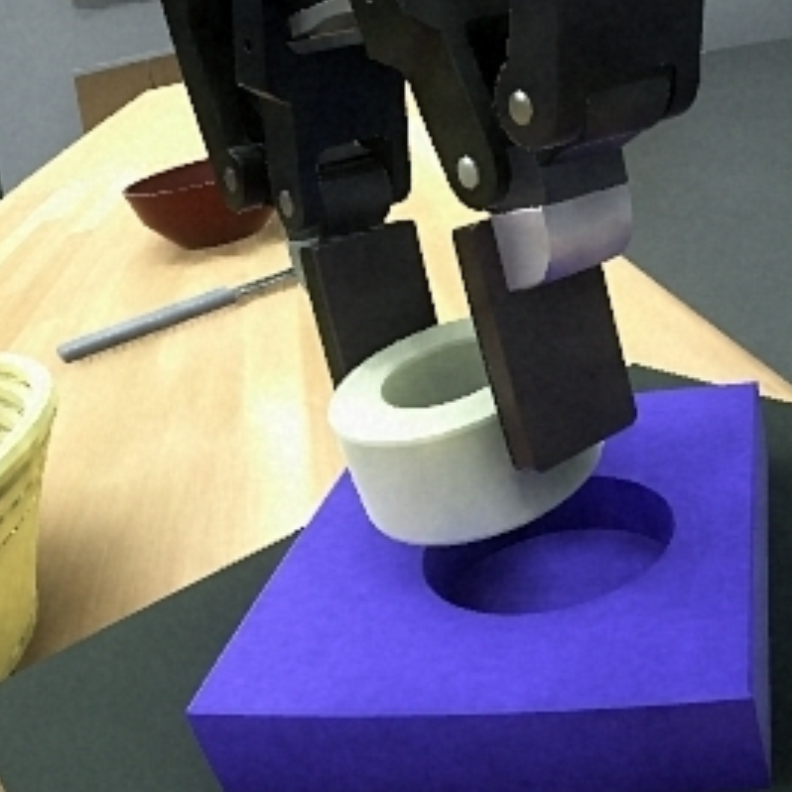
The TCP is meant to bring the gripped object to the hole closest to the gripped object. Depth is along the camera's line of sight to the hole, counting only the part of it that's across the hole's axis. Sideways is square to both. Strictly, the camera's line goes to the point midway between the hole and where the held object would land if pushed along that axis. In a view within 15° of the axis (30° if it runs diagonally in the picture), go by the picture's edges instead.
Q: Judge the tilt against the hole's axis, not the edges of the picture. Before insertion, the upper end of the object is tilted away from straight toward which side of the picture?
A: Left
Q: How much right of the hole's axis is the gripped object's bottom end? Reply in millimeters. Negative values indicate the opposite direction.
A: -7.9
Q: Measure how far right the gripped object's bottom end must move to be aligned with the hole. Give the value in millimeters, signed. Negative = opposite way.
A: 7.9
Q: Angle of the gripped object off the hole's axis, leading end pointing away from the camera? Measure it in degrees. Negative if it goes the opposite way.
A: 3
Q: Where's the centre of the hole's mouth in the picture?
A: [546, 538]
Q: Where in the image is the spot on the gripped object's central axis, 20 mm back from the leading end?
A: [448, 368]
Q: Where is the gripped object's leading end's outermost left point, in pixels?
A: [366, 508]
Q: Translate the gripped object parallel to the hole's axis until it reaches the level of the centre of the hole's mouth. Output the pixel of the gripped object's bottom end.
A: [501, 539]
